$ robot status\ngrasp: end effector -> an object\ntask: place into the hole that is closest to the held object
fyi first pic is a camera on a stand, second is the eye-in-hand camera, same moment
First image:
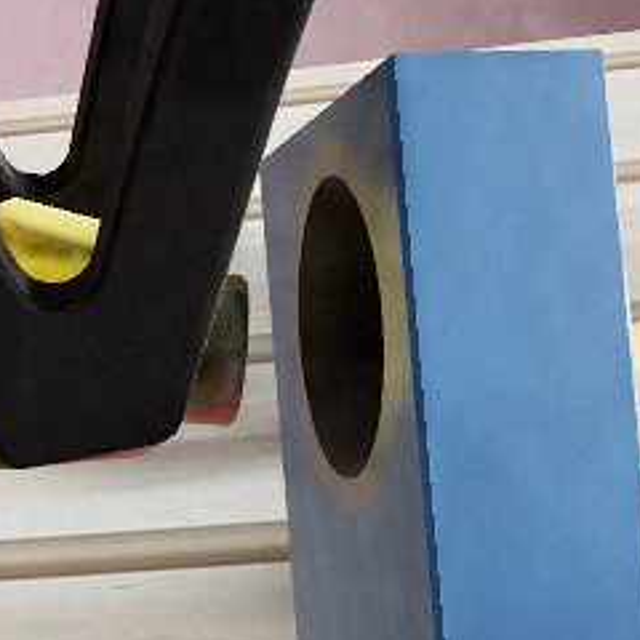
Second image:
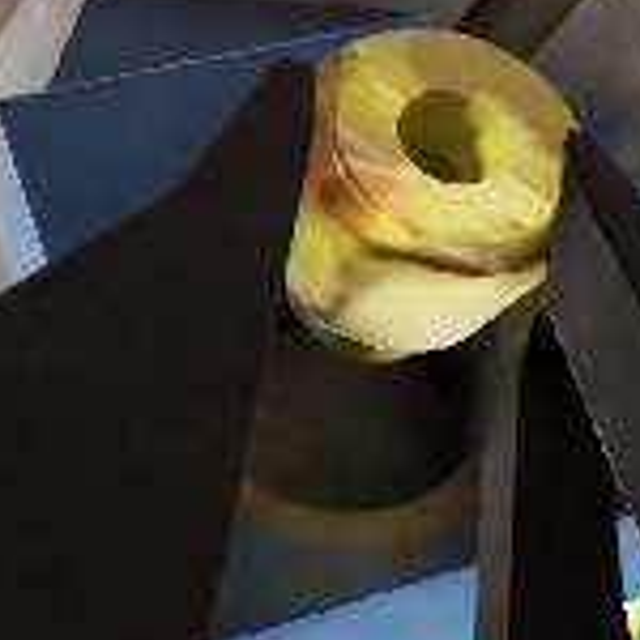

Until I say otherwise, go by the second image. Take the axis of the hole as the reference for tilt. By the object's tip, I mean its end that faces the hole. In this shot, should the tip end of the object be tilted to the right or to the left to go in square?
It should be tilted to the right.
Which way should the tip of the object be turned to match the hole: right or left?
Right
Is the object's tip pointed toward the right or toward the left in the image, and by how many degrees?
Toward the left, 9°
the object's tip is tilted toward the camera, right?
no
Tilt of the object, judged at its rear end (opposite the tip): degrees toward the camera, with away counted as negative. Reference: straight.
3°
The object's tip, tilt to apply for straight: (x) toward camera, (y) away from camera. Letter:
x
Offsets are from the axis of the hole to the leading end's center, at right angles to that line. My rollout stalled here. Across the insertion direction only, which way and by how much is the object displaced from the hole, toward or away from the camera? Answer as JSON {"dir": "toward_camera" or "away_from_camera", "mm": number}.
{"dir": "away_from_camera", "mm": 2.1}
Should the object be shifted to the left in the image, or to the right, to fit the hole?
It should be shifted to the left.
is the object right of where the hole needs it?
yes
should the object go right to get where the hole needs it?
no
